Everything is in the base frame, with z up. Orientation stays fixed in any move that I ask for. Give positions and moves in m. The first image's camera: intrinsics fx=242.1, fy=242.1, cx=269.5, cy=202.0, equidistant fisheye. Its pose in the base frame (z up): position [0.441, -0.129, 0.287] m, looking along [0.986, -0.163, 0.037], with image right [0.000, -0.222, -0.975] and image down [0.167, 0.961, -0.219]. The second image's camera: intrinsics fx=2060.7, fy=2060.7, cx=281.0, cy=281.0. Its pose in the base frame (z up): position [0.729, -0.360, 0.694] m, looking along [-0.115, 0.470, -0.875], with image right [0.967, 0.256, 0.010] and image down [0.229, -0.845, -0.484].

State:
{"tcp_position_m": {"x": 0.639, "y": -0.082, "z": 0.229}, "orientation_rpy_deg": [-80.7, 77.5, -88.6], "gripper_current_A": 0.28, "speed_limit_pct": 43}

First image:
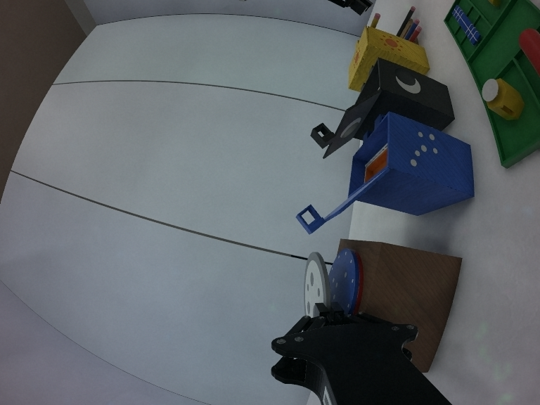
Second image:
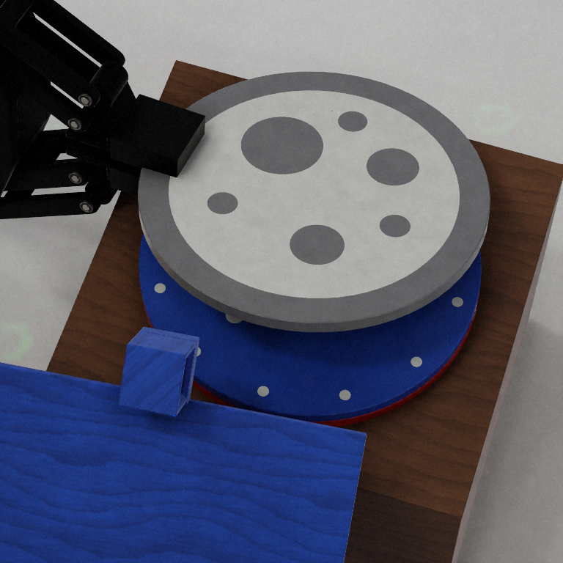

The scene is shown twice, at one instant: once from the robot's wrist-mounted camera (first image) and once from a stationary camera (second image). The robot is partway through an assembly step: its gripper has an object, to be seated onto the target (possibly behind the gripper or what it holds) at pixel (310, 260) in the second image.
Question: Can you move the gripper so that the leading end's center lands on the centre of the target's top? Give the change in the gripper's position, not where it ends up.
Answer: {"x": 0.001, "y": -0.008, "z": -0.018}
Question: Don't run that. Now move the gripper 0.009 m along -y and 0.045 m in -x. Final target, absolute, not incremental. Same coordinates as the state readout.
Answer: {"x": 0.594, "y": -0.091, "z": 0.229}
